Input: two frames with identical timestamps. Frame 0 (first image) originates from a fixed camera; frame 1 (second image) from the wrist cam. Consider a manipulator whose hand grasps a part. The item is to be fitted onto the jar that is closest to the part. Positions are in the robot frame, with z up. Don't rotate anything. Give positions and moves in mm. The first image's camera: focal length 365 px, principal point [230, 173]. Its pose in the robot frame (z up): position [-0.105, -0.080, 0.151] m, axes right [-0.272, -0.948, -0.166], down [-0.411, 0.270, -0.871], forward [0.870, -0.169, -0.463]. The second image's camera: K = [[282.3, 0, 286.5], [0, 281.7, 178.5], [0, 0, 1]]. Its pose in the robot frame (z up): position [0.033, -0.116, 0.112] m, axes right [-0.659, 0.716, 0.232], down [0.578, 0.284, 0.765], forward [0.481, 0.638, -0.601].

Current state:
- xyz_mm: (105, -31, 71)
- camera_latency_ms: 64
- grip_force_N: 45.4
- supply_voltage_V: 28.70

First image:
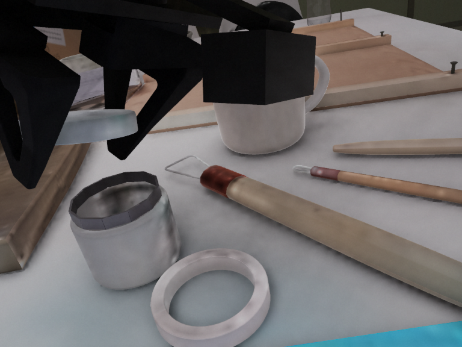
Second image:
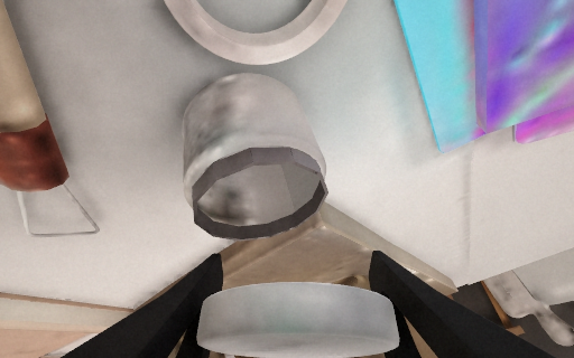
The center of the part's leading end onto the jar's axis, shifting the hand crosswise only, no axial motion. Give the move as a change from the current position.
(-1, -6, 0)
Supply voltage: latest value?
28.70 V
